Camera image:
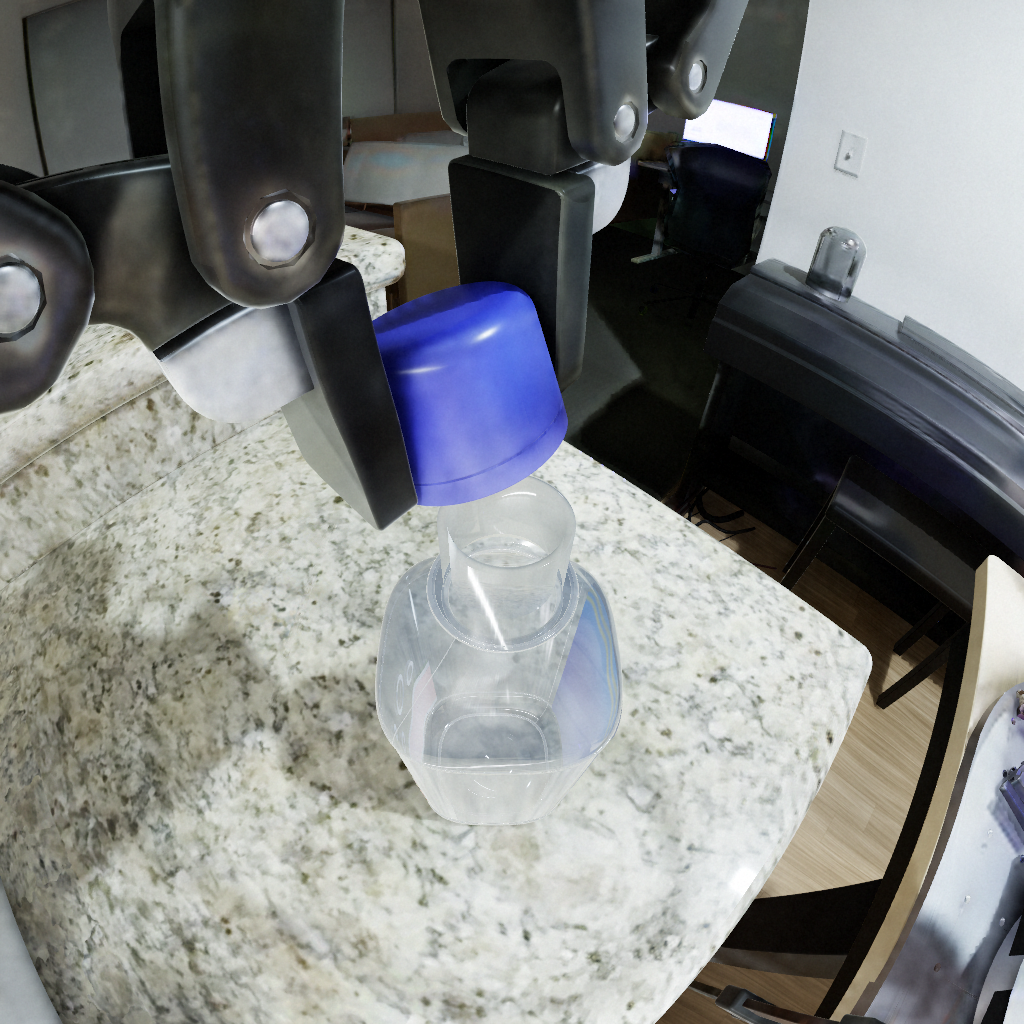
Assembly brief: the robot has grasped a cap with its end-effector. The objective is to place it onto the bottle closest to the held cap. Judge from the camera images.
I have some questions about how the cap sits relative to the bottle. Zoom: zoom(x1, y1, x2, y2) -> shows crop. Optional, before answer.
zoom(310, 210, 700, 600)
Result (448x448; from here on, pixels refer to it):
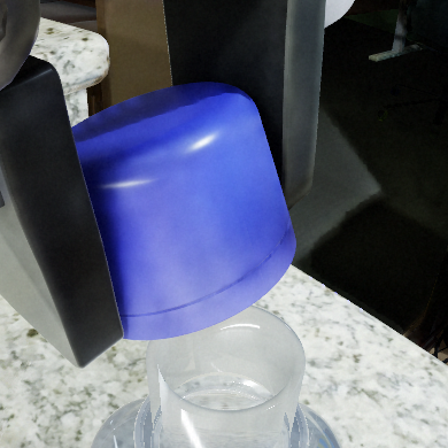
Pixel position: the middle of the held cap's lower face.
(188, 267)
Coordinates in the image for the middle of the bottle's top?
(226, 354)
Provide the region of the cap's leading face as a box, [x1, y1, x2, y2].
[86, 209, 296, 342]
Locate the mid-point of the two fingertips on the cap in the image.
(161, 240)
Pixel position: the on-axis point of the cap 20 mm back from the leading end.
(136, 136)
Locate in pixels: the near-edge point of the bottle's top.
(226, 420)
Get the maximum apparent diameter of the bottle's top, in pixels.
160 px
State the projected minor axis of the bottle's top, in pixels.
119 px
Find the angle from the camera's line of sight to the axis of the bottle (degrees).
42.0°
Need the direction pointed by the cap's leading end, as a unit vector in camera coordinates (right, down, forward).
[0.28, 0.73, 0.63]
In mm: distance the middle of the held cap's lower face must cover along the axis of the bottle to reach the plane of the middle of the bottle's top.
17 mm
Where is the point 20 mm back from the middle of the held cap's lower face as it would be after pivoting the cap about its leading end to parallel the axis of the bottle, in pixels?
(188, 136)
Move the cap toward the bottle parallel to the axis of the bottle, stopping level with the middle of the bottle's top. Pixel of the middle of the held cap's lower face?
(188, 348)
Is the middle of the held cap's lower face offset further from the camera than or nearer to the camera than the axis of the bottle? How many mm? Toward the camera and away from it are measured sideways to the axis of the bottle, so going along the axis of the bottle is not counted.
further, 1 mm
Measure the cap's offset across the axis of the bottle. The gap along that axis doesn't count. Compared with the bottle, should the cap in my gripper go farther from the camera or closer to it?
It should go closer to the camera.
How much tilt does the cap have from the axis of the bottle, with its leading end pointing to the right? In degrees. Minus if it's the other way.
+18.7
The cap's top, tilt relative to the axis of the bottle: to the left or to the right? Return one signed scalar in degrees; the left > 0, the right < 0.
+18.7
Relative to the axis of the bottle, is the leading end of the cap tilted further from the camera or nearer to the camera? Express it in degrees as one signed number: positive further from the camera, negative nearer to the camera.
-6.9
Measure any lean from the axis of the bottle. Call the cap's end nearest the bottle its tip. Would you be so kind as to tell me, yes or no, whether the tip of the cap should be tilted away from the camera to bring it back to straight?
Yes
